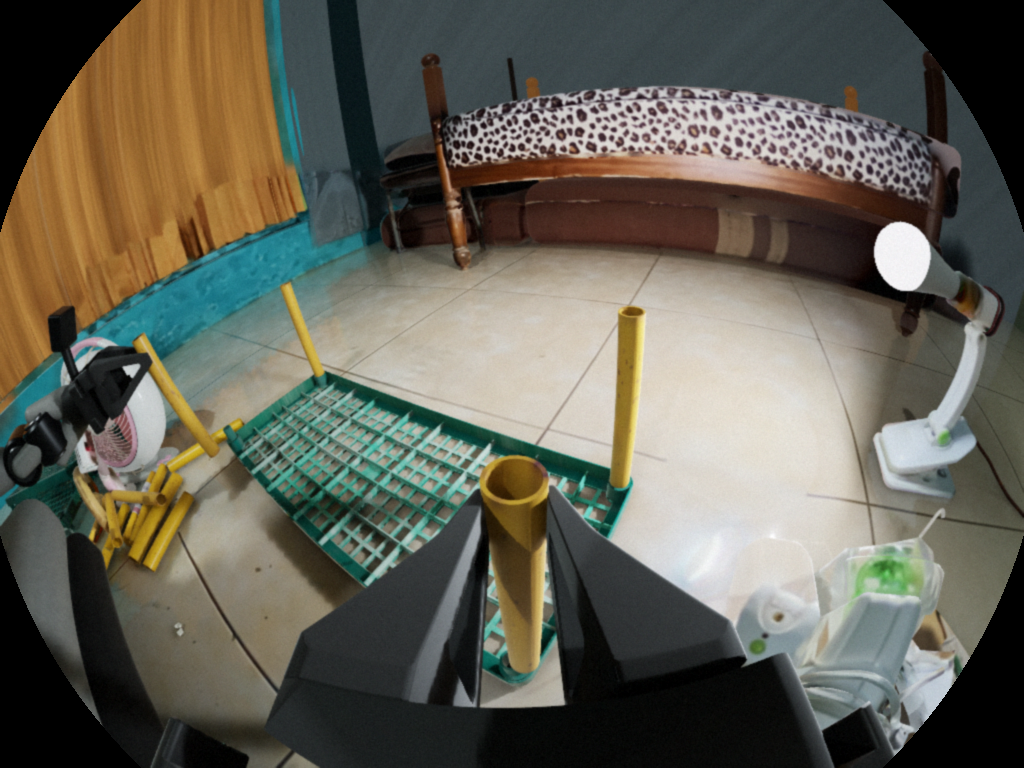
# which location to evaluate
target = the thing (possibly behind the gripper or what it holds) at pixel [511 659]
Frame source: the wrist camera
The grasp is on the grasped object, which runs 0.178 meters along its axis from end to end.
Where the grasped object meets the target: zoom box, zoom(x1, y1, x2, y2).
zoom(480, 600, 580, 700)
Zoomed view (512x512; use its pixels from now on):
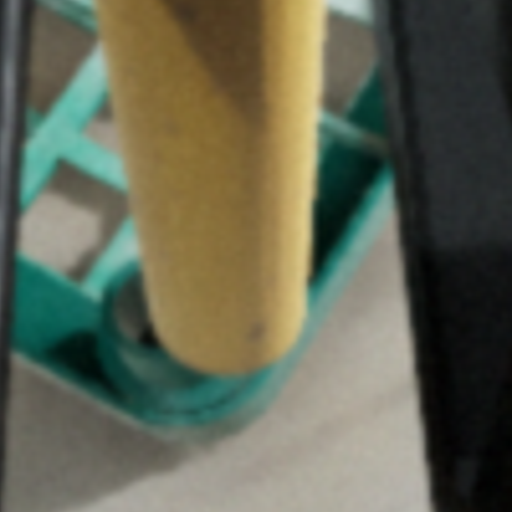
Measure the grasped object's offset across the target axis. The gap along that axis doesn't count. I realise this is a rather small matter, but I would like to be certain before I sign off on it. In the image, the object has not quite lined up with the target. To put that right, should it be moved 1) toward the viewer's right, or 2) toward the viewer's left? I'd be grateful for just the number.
2
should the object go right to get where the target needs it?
no
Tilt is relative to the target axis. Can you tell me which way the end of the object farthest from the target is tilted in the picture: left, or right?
Right
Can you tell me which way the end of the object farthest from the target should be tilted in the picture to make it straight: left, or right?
Left
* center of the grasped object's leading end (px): (227, 308)
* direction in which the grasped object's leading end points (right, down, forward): [0.04, 0.86, 0.51]
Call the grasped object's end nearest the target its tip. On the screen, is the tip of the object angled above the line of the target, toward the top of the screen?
No
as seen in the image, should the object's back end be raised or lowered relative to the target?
it should be lowered.
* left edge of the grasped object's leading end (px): (150, 309)
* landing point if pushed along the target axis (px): (231, 315)
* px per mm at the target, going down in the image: 6.8
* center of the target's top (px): (159, 306)
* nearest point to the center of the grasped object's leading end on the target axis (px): (154, 299)
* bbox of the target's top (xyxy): [99, 253, 218, 360]
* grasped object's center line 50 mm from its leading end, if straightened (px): (183, 213)
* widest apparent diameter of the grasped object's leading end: 154 px
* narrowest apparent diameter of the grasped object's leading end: 134 px
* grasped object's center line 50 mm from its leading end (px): (220, 186)
